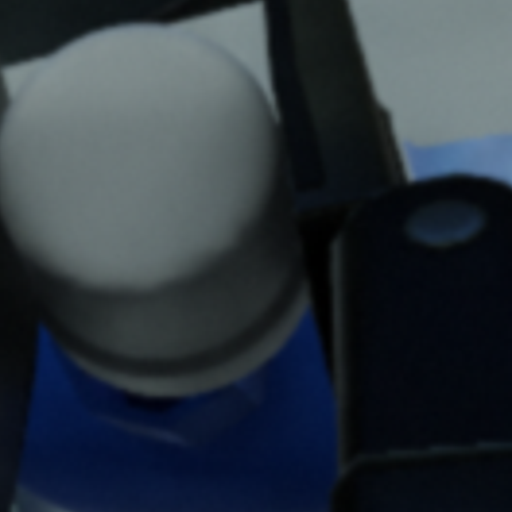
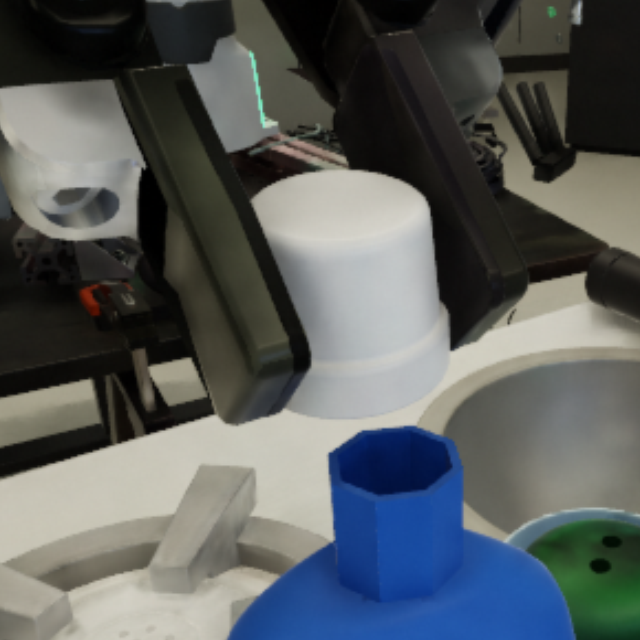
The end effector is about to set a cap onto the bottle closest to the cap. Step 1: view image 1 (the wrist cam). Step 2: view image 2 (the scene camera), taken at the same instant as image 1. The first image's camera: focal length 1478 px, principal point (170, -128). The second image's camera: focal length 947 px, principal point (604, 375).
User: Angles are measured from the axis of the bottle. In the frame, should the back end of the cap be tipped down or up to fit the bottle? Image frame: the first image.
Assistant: down
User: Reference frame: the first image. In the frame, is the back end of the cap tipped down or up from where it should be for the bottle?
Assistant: up
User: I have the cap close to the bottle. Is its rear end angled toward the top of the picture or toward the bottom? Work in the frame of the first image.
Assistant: Top
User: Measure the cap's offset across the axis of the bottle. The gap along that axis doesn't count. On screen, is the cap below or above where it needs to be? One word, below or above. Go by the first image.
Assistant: above
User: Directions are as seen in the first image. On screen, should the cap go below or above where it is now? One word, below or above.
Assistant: below
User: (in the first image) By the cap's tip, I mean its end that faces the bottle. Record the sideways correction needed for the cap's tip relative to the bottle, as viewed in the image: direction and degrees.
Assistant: Right, 3°
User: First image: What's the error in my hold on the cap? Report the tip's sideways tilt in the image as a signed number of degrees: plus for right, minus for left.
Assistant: -3°
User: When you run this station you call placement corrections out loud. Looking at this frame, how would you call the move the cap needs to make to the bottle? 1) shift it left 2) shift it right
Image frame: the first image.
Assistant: 1
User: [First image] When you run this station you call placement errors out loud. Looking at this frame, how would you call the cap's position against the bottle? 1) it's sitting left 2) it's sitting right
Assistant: 2
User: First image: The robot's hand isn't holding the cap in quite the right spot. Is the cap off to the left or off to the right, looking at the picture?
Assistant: It's off to the right.
